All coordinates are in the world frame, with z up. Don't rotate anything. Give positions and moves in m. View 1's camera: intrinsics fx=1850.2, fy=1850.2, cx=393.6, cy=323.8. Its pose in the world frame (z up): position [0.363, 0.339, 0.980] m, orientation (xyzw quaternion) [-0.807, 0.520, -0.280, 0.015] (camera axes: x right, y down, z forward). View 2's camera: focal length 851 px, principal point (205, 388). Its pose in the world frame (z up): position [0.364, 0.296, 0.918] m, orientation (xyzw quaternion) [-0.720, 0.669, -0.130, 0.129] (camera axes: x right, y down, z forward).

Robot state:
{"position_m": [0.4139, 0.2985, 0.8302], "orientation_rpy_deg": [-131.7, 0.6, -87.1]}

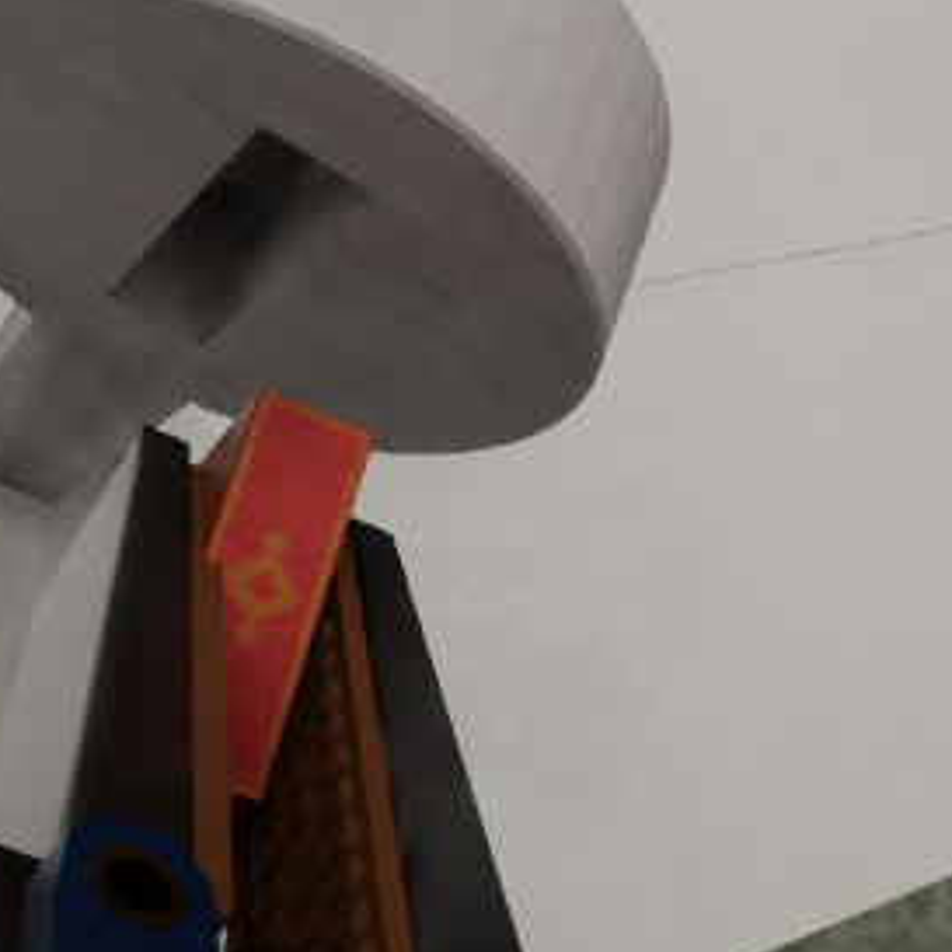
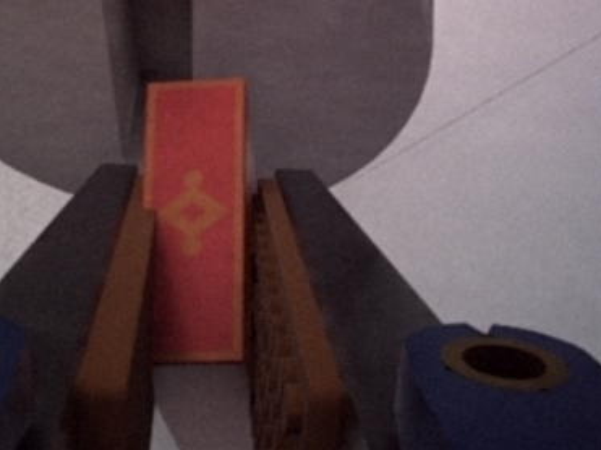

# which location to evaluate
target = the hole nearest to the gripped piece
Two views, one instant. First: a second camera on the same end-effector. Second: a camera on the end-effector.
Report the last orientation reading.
[-131.7, 0.6, -87.1]

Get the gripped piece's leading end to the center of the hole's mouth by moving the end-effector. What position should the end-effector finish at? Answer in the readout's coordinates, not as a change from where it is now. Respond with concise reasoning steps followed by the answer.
Now at [0.4139, 0.2985, 0.8302]
Move by [0.0210, 0.0104, -0.0018]
x: 0.4139 + 0.0210 = 0.4349
y: 0.2985 + 0.0104 = 0.3089
z: 0.8302 - 0.0018 = 0.8284
So: [0.4349, 0.3089, 0.8284]

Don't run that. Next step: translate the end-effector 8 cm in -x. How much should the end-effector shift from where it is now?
[-0.0800, 0.0000, 0.0000]
